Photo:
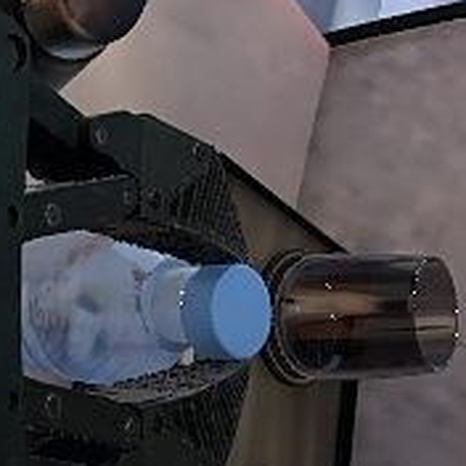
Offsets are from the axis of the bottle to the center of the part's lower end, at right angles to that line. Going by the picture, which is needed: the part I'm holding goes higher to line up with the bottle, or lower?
higher
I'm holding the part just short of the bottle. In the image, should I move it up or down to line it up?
up
